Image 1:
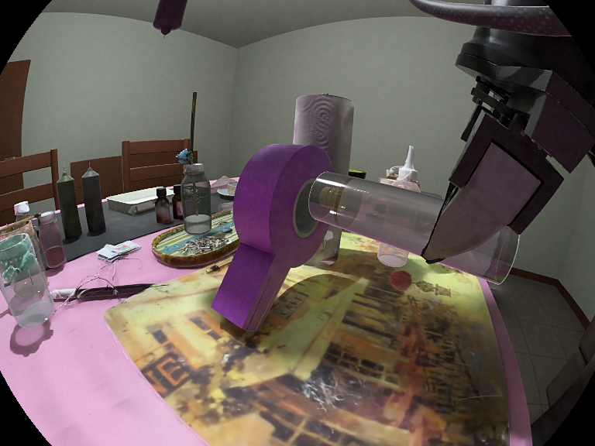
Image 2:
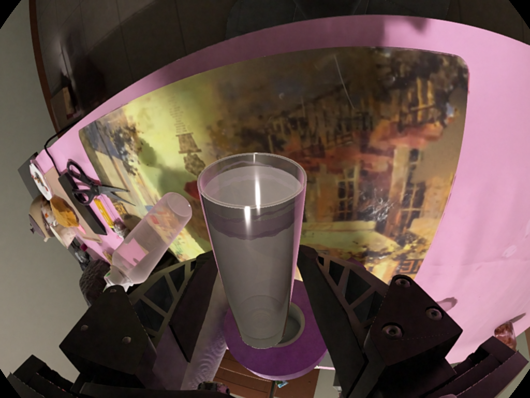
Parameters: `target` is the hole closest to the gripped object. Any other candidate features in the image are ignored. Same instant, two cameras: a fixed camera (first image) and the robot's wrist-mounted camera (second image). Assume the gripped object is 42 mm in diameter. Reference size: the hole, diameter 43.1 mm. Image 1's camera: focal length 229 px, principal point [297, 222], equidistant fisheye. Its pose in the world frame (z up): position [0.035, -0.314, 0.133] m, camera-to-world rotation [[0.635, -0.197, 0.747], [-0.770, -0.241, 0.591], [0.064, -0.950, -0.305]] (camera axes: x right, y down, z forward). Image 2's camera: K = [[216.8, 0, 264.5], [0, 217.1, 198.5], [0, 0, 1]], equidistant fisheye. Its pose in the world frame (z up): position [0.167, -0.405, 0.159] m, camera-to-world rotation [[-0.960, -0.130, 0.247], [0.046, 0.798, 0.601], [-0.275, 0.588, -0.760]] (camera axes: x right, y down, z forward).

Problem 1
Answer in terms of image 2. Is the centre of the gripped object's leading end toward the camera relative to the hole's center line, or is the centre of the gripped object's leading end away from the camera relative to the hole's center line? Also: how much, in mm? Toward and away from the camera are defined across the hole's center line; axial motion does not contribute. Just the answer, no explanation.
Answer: 2 mm toward

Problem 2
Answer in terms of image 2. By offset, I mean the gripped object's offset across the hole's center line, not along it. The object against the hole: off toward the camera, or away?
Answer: toward the camera
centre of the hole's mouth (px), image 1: [309, 208]
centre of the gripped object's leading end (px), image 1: [323, 196]
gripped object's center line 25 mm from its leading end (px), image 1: [349, 203]
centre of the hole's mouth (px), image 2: [277, 322]
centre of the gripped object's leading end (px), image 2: [261, 327]
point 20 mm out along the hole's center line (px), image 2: [275, 313]
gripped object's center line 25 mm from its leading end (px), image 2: [260, 316]
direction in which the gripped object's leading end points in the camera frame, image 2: [0.01, 0.82, 0.58]
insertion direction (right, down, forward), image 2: [0.15, 0.81, 0.57]
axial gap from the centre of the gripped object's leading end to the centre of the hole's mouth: 6 mm
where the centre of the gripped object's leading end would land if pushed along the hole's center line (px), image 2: [262, 329]
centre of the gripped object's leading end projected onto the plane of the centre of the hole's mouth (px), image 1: [317, 194]

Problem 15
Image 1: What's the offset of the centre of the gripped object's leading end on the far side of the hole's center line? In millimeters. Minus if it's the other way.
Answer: 9

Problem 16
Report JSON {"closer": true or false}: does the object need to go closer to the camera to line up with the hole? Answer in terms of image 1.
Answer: {"closer": true}
